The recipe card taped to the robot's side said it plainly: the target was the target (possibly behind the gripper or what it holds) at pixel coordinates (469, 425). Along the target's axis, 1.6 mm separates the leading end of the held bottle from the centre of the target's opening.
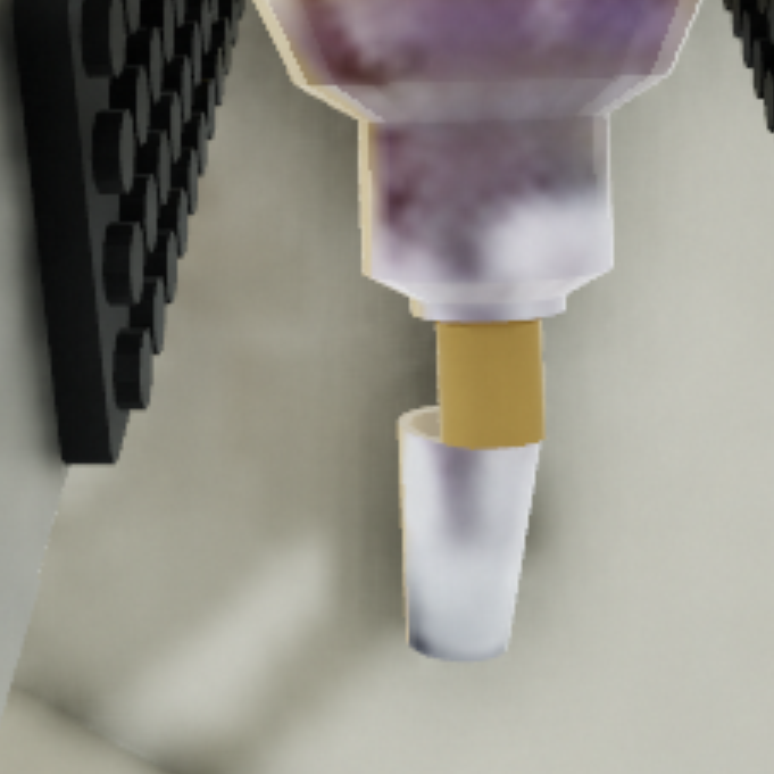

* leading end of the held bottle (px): [492, 438]
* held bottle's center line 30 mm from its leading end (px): [479, 7]
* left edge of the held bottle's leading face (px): [439, 439]
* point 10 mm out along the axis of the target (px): [477, 292]
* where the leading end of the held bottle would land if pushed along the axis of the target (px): [491, 461]

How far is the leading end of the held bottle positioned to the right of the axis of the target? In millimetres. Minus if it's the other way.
2

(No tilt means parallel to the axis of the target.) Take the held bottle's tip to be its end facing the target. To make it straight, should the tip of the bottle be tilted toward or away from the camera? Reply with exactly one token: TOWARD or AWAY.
AWAY

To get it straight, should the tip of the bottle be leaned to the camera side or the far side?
Lean it 5° to the far side.

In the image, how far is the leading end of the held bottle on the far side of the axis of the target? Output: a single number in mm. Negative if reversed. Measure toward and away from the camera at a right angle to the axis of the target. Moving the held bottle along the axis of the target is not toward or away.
-8

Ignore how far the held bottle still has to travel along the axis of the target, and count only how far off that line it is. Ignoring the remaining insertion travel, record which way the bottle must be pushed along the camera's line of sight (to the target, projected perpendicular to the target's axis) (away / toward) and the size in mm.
Away, 8 mm
